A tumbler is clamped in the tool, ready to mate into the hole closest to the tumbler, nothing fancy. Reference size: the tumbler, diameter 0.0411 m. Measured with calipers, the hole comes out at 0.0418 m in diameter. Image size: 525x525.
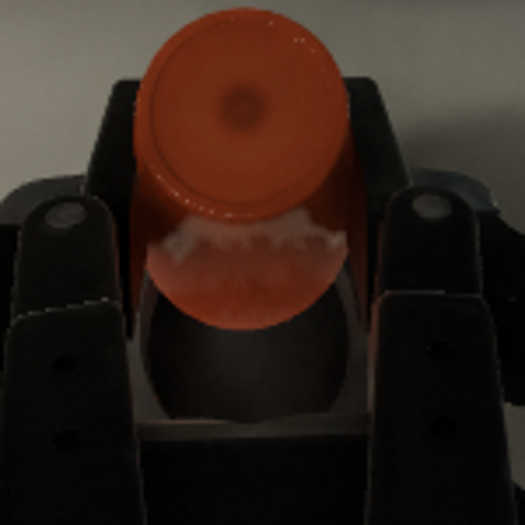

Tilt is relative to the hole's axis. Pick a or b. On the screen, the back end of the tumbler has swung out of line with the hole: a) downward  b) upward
a
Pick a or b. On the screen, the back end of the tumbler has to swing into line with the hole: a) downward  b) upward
b
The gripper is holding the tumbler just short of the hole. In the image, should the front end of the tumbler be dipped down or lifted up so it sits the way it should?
down
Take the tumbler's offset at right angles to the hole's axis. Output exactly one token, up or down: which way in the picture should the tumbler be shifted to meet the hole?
down
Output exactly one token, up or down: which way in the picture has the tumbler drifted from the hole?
up
